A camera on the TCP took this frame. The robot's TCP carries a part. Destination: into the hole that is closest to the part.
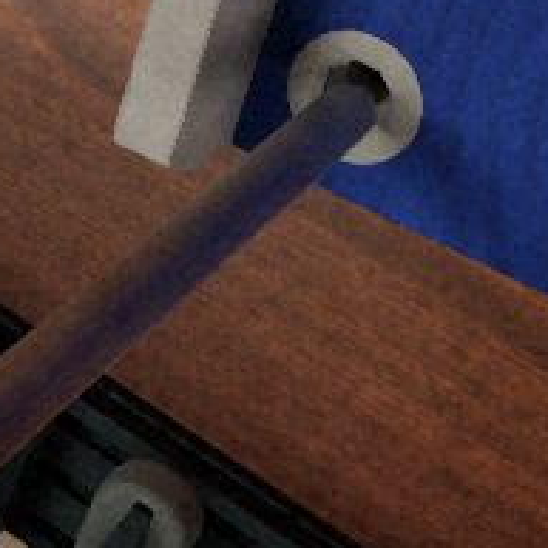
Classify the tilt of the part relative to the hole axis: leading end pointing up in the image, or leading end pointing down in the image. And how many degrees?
1 degree down

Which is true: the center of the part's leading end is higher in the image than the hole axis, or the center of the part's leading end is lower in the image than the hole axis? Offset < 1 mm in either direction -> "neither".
Higher

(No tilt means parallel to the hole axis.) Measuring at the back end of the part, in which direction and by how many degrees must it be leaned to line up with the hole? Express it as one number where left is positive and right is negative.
-2°
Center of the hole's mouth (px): [353, 97]
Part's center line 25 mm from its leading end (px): [282, 168]
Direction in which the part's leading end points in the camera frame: [0.50, -0.34, 0.80]
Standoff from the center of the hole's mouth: 3 mm
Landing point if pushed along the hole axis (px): [370, 91]
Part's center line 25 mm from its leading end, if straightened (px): [287, 172]
